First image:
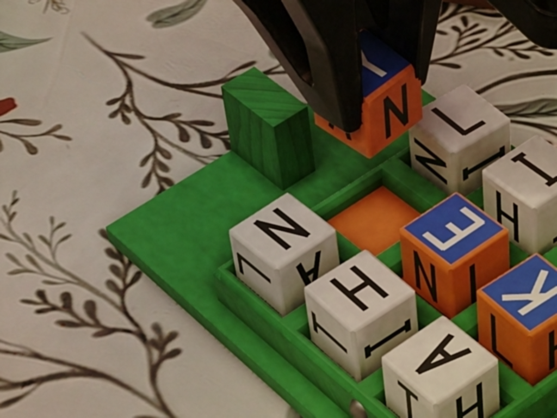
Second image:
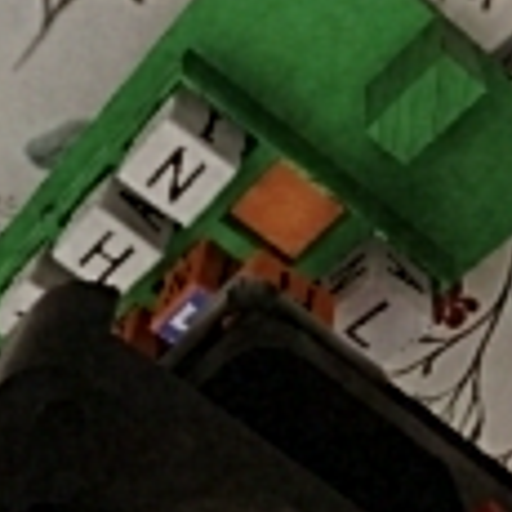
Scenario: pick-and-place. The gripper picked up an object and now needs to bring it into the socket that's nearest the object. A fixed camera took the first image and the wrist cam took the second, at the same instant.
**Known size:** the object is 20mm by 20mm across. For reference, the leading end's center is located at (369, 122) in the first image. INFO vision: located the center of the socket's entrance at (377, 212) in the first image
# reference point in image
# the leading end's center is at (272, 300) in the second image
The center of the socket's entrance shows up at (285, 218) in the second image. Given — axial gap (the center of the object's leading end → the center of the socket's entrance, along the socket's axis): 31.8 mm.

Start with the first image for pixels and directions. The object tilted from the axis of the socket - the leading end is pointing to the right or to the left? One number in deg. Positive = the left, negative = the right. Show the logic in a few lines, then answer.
Leading end at (369, 122)
20 mm back along its center line: (364, 62)
If it were straight, that would be at (363, 61)
The difference has a component of 1.4 px to the right
At about 4.11 px/mm, that's 1.4 / 4.11 = 0.3 mm
Its back end leans asin(0.3 / 20) = 1° that way, so its leading end points to the left
Answer: +1
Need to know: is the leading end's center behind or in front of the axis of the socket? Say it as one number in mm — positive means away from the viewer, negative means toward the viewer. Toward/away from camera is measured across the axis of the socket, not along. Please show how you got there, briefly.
The first image: leading end at (369, 122), socket at (377, 212)
The second image: leading end at (272, 300), socket at (285, 218)
Let g be the gap along the axis, d the offset away from the first image's camera, and s the offset to the right in the first image
s ≈ 0.2 mm
In the first image it looks 22.7 mm out along the axis: 0.71 g + 0.7 d = 22.7
In the second image it looks 0.0 mm across the axis (right is positive): 0.93 d + 0.36 s = 0.0
Solving: g = 32.0 mm, d = -0.1 mm
Answer: -0.1
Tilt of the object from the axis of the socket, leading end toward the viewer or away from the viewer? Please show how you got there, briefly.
If it were straight, the object would be seen about 48° from end-on
It's seen about 46° from end-on
Its back end leans 48 - 46 = 2° toward the viewer, so its leading end points away from the viewer
Answer: away
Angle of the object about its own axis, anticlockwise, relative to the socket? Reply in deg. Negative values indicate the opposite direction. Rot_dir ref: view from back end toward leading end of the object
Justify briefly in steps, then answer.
Across its leading end, its midline runs from (340, 143) to (396, 101)
Matched to the socket, that would run from (338, 141) to (399, 103)
So it's rolled about 5° anticlockwise
Answer: +5
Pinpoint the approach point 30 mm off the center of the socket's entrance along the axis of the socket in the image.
(368, 127)
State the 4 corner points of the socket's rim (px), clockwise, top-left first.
(314, 211), (381, 168), (440, 212), (372, 257)
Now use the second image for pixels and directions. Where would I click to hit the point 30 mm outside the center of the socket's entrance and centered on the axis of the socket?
(273, 293)
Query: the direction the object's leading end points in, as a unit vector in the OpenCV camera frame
[0.15, -0.49, 0.86]
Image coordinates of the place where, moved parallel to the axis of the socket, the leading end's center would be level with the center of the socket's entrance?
(285, 219)
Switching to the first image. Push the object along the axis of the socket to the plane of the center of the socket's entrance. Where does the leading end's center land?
(377, 212)
